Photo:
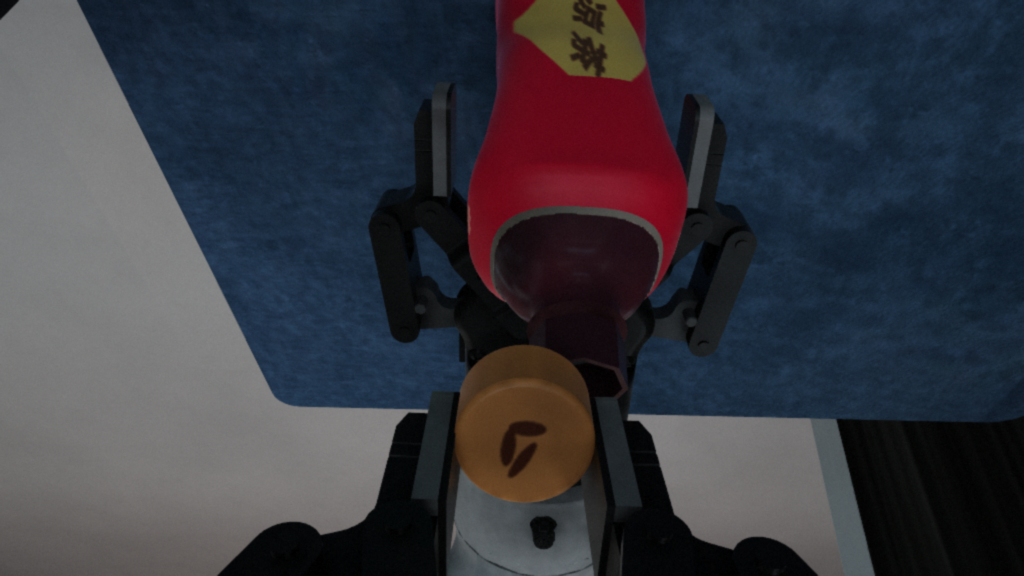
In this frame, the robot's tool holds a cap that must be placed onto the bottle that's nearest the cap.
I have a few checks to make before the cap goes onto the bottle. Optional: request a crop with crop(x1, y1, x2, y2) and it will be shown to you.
crop(320, 170, 710, 560)
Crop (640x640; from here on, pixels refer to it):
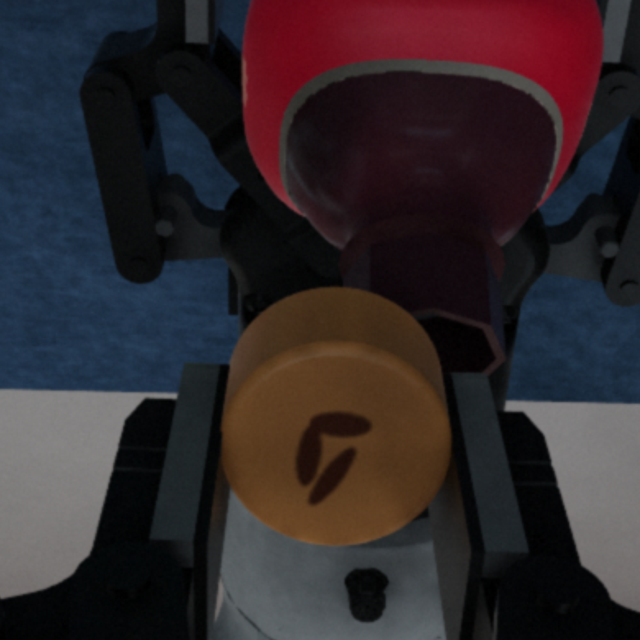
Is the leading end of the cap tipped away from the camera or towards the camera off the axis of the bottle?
away
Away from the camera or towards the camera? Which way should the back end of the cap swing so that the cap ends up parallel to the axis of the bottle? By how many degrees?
30.4° away
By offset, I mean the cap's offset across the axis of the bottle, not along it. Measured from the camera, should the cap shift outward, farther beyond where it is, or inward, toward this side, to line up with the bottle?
Outward
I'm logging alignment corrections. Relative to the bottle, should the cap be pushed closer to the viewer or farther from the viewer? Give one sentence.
It should be pushed farther from the viewer.
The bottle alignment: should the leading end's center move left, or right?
right
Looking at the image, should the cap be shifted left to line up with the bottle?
No
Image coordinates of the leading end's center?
(334, 384)
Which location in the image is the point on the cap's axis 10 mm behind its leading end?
(335, 419)
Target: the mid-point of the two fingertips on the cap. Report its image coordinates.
(332, 448)
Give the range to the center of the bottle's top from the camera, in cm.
18.2 cm
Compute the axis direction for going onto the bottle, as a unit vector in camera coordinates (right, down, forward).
[0.04, -0.76, 0.65]
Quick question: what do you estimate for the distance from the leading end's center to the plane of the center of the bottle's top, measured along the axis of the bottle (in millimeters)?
10.6
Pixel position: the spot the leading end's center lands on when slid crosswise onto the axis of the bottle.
(425, 416)
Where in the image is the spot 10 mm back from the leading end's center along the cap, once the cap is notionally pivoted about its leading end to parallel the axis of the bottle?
(332, 447)
